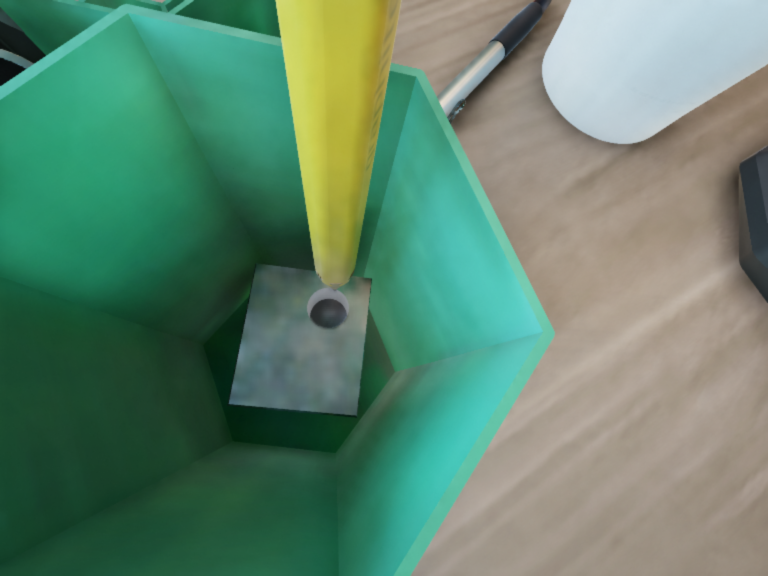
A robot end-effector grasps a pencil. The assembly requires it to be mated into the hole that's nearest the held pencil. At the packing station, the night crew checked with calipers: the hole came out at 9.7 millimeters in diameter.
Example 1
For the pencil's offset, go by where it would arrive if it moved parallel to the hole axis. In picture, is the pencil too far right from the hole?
Yes
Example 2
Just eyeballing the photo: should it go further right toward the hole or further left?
It should go further left.
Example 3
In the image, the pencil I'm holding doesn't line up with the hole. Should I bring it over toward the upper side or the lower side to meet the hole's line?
lower
